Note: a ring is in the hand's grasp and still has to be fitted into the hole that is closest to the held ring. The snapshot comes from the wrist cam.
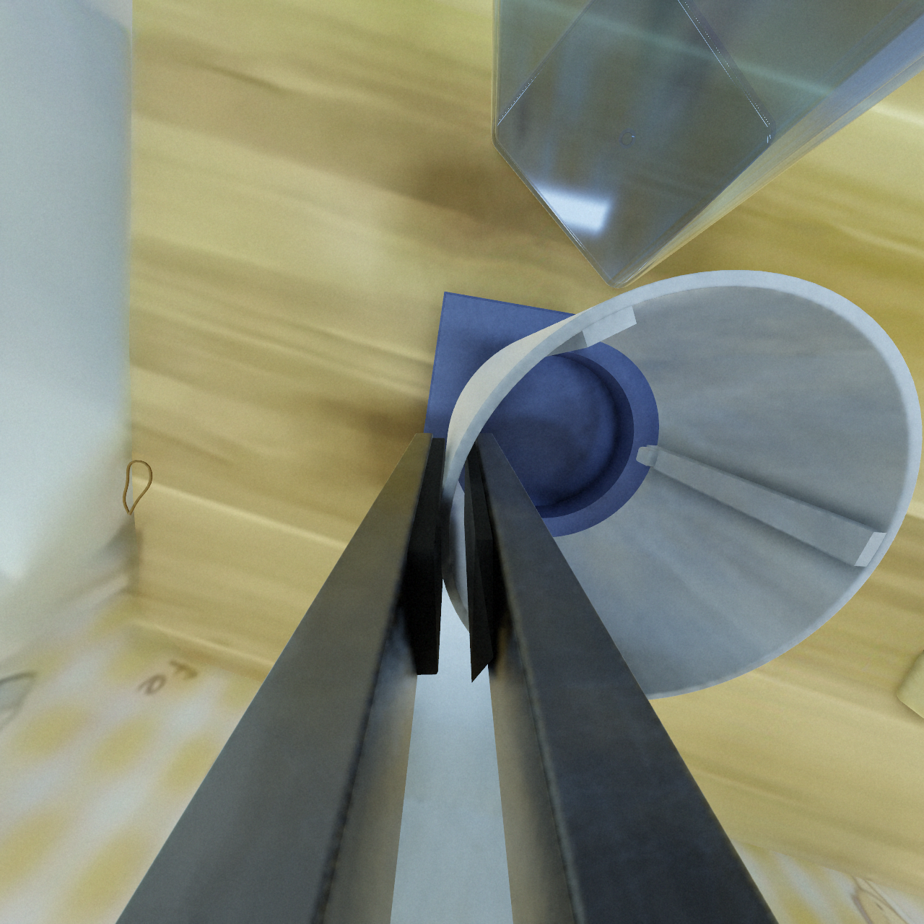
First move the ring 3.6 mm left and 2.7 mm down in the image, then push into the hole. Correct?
No. That move goes the wrong way. Swing the ring's tail end 6° left and 4° up in the image, pivoting on its leading end. Shift the ring 3.6 mm right and 2.7 mm down in the image. Then guide it straight in.
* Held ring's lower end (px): [555, 447]
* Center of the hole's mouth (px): [545, 440]
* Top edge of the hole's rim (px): [551, 350]
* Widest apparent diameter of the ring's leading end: 226 px
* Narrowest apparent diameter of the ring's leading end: 202 px
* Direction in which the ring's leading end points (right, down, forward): [-0.02, -0.31, 0.95]
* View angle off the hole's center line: 15°
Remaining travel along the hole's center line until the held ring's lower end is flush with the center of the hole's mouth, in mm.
Can't tell exactly when looking along the axis: roughly 32 to 48 mm. A look from the side would help.
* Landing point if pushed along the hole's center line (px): [538, 434]
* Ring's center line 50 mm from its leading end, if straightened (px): [609, 490]
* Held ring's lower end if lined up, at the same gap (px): [564, 454]
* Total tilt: 7°
